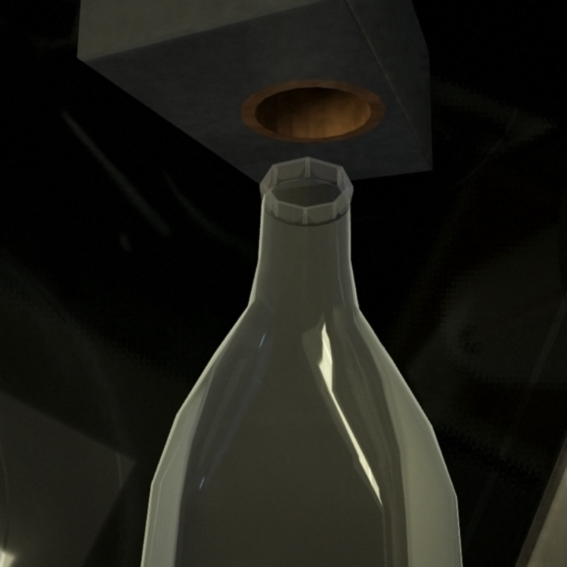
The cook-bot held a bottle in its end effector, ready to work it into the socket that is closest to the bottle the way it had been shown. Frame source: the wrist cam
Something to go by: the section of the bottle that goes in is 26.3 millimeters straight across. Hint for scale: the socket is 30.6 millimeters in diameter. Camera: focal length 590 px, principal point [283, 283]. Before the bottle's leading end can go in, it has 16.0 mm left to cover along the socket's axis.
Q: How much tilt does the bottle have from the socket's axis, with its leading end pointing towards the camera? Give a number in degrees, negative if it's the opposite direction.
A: -16
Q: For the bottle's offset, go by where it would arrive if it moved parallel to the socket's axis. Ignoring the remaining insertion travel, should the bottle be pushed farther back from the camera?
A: No.
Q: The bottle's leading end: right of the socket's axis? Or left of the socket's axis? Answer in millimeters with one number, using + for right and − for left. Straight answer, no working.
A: -2
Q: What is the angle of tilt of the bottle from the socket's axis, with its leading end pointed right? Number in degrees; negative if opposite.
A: +1
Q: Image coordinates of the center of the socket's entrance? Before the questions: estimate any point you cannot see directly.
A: [312, 115]
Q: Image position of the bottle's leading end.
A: [306, 185]
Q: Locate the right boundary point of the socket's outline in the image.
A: [371, 114]
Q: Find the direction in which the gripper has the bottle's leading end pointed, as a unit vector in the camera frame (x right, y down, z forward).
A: [0.04, -0.91, 0.42]
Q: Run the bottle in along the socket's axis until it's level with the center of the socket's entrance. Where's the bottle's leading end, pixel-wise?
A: [306, 130]
